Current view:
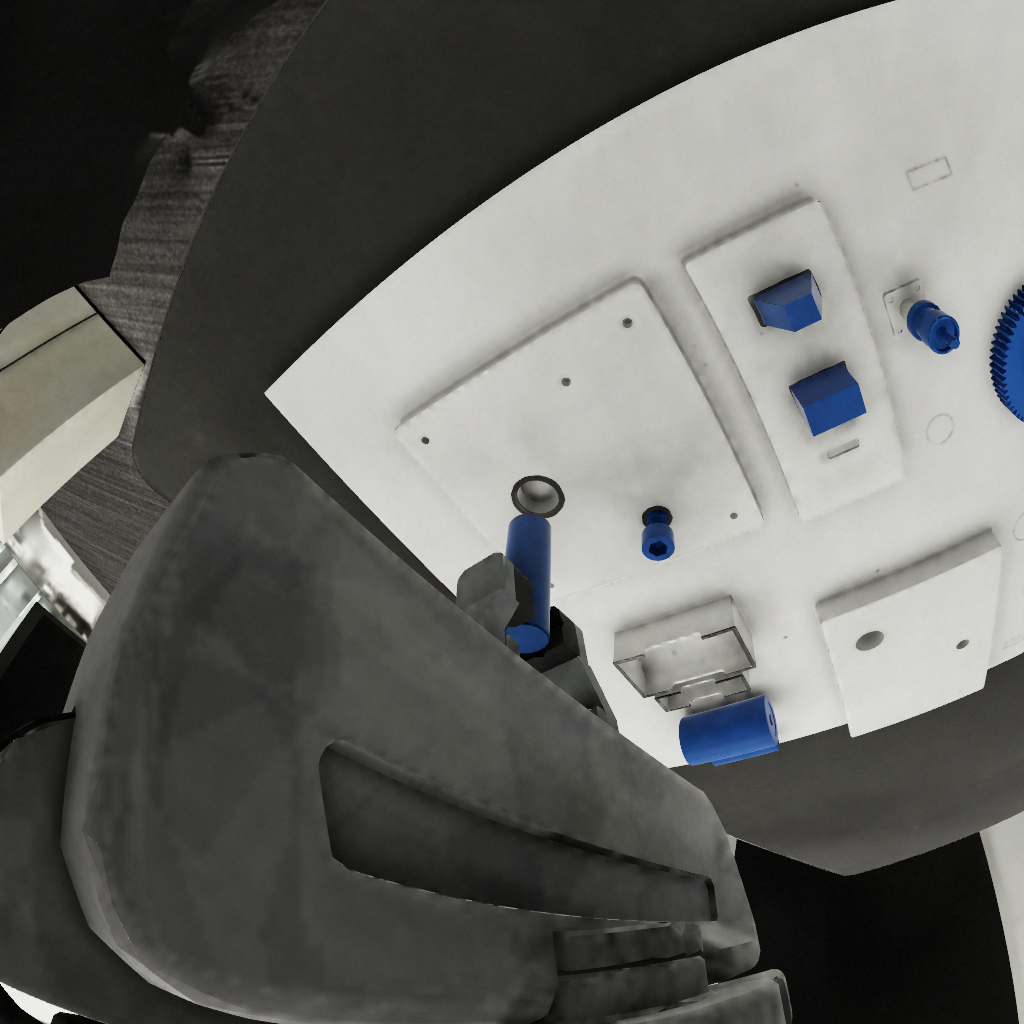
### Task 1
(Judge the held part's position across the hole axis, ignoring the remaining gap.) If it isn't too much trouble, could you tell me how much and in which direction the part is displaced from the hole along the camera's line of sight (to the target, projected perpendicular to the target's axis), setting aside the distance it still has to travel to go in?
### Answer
1.8 mm toward the camera

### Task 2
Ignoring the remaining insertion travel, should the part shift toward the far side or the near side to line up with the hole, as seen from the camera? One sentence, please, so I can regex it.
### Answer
It should shift toward the far side.

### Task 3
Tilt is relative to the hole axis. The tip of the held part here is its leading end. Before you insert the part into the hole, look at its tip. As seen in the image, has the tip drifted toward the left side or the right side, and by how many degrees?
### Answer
The left side, 7 degrees

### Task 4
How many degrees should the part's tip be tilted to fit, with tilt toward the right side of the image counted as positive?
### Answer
7°
